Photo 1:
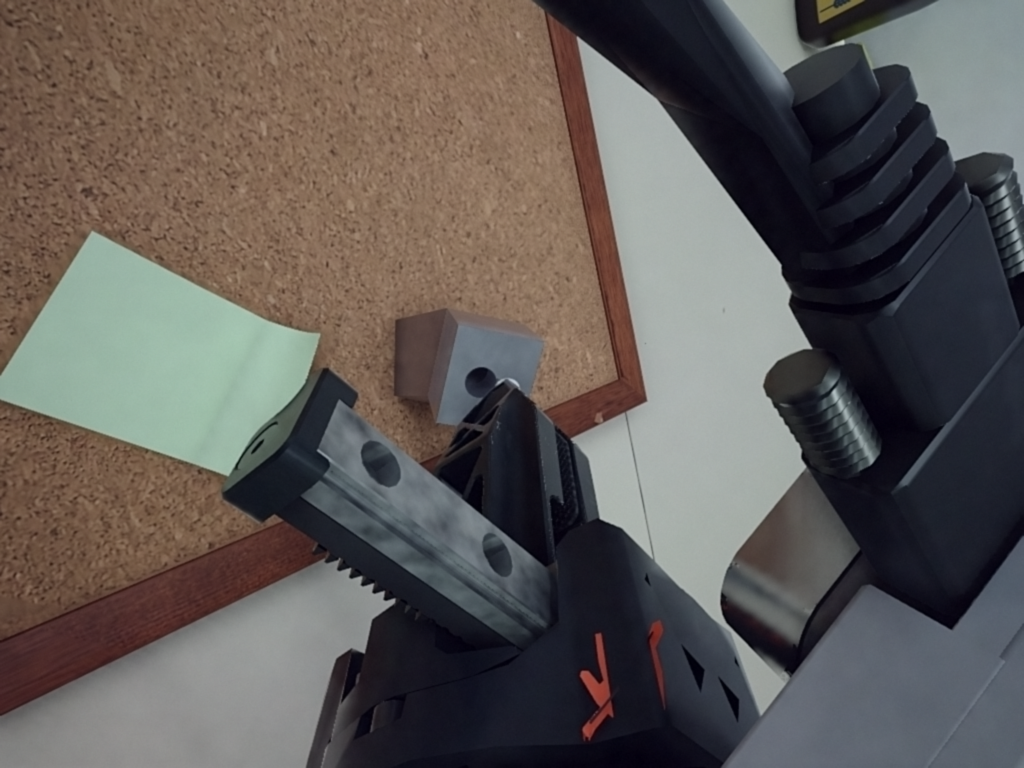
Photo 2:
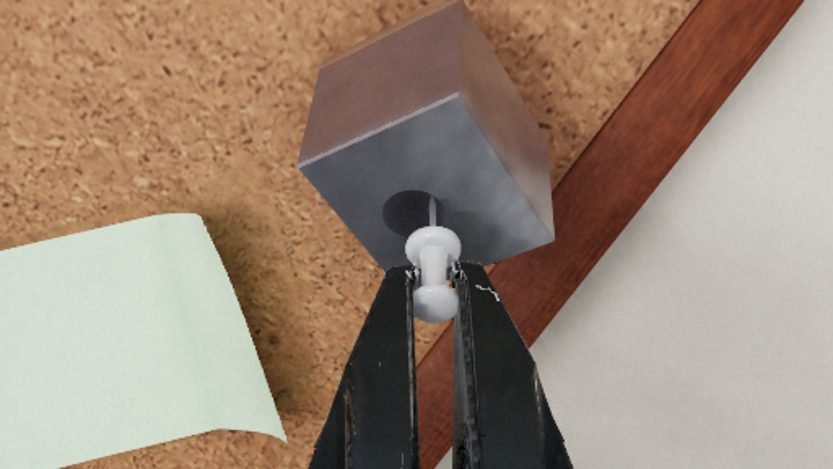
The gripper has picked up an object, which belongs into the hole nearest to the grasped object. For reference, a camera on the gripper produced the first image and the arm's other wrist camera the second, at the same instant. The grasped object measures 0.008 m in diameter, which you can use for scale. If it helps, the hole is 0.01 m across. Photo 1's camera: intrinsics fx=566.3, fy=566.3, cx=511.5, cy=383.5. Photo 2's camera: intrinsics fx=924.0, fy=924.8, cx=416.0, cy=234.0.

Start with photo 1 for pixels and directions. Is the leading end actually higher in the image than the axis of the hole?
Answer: Yes

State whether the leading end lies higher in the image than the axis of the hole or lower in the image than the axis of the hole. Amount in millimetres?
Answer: Higher, 1 mm
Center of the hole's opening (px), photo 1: (480, 382)
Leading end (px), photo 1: (496, 378)
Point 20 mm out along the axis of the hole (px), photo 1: (493, 404)
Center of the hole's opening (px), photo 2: (413, 214)
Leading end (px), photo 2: (432, 194)
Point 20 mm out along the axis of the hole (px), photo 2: (405, 309)
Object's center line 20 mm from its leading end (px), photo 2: (434, 288)
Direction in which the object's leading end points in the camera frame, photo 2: [0.00, -0.68, 0.73]
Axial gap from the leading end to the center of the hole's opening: 0 mm
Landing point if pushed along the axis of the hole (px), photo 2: (432, 194)
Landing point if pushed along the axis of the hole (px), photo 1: (496, 378)

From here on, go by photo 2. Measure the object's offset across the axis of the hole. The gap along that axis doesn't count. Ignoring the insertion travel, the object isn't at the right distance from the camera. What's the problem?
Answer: It's too close to the camera.

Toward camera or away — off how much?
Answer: 4 mm toward the camera.
